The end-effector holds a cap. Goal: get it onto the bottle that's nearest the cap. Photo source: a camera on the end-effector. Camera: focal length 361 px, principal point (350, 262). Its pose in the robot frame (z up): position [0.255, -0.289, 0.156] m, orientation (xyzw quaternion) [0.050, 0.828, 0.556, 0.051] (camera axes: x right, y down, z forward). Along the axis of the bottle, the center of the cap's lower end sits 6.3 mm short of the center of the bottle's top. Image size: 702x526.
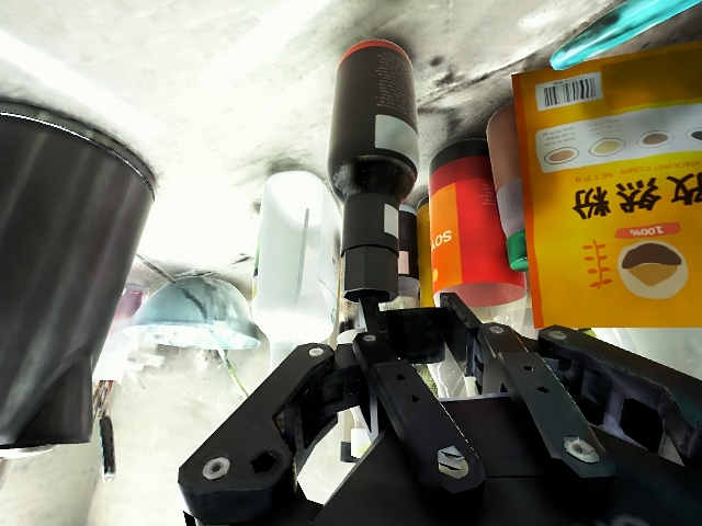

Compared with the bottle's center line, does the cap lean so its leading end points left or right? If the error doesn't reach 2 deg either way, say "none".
left

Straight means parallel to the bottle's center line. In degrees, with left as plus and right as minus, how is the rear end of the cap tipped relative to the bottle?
-4.8°

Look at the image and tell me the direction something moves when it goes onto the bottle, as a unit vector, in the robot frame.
[0.00, 0.00, -1.00]

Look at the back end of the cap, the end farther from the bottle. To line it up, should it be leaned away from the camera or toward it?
Toward it

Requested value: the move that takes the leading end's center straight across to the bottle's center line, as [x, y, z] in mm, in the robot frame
[17.6, -1.6, 0.0]

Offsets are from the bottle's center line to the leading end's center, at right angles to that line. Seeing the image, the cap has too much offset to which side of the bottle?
The right

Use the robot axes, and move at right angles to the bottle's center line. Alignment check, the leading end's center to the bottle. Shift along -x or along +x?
+x
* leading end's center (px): (405, 310)
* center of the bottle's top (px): (368, 296)
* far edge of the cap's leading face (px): (403, 311)
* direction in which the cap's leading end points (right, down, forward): [-0.08, -0.98, 0.18]
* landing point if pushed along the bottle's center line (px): (405, 297)
